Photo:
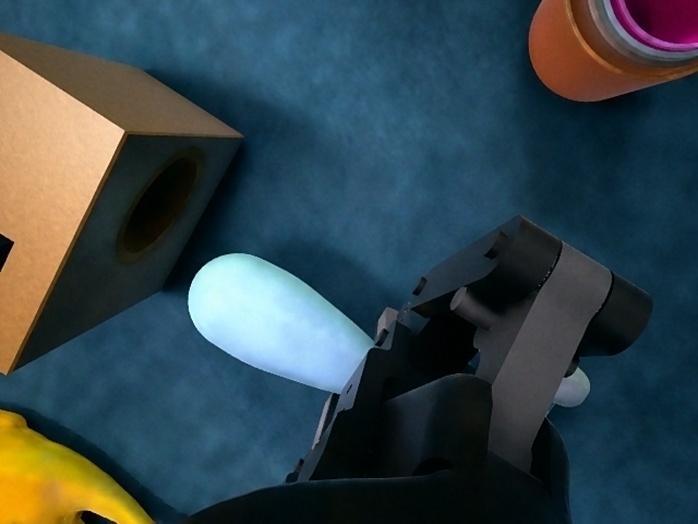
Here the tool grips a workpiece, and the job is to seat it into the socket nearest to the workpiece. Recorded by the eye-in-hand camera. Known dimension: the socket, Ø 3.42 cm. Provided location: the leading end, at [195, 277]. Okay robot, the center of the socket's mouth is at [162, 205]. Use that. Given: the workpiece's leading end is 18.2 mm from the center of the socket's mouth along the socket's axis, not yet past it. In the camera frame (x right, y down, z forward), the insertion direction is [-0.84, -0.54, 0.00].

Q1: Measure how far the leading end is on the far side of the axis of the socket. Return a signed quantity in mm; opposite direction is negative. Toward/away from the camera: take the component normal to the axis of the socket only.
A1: 10.1

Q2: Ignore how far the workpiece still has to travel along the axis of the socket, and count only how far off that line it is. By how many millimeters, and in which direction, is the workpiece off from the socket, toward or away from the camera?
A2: 10.1 mm away from the camera

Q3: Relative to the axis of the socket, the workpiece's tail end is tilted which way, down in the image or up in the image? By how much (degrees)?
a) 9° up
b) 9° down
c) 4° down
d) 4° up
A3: d

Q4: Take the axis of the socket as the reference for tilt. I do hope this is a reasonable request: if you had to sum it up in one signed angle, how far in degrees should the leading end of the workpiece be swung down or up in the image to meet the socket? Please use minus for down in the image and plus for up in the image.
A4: +4°

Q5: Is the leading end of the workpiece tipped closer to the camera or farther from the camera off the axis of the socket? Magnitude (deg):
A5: 7° closer

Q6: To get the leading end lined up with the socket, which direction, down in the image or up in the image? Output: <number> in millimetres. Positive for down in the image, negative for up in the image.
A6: -12.9

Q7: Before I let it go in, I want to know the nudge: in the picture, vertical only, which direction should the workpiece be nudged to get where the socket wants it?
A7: Up

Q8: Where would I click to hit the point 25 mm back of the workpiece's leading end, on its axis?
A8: [265, 315]

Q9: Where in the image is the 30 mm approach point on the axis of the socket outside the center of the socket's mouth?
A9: [246, 259]

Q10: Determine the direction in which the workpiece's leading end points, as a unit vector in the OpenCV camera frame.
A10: [-0.86, -0.49, -0.12]

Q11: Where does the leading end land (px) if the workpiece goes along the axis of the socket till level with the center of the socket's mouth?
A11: [146, 245]
